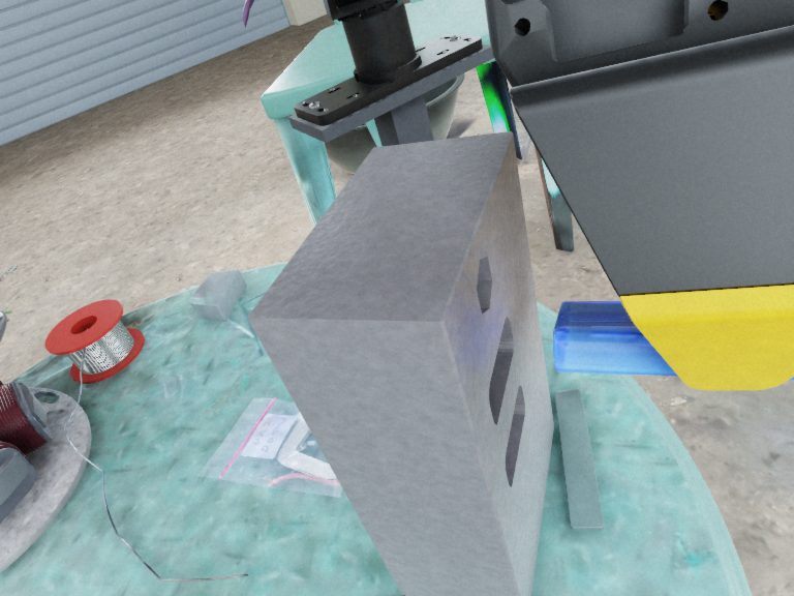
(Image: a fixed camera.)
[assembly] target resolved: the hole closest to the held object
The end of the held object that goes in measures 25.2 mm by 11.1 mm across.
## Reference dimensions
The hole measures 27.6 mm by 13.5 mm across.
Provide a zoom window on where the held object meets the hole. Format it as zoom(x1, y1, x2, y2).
zoom(440, 200, 750, 510)
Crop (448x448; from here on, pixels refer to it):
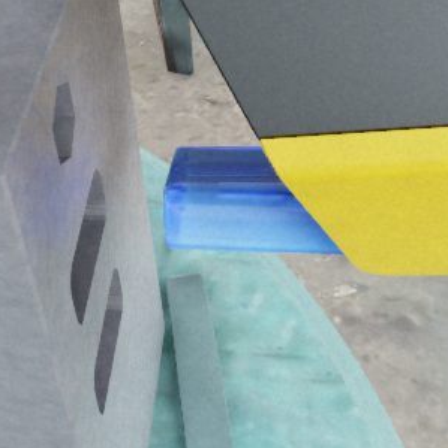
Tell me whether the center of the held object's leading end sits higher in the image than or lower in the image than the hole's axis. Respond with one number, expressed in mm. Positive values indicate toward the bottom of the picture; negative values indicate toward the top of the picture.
-8
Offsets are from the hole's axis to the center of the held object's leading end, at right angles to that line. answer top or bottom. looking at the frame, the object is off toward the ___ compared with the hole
top
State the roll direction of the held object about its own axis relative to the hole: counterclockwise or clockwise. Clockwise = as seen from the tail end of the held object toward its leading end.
clockwise
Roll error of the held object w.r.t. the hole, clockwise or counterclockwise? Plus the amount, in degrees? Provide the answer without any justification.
25° clockwise
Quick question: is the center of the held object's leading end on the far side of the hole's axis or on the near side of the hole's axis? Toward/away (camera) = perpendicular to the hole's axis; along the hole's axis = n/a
far side
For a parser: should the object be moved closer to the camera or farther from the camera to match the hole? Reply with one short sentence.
It should be moved closer to the camera.
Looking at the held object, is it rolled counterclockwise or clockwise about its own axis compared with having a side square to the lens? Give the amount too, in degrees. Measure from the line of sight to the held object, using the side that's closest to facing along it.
19° counterclockwise
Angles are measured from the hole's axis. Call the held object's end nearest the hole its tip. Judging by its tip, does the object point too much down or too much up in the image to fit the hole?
down
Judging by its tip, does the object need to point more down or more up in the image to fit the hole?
up
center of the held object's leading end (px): (169, 195)
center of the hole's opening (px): (89, 241)
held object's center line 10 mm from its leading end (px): (233, 195)
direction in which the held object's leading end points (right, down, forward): [-0.92, 0.03, 0.40]
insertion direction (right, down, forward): [-0.92, 0.00, 0.40]
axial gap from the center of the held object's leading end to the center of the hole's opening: 13 mm
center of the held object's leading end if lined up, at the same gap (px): (166, 245)
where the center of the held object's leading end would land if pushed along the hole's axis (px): (94, 192)
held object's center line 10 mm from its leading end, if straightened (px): (233, 196)
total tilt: 2°
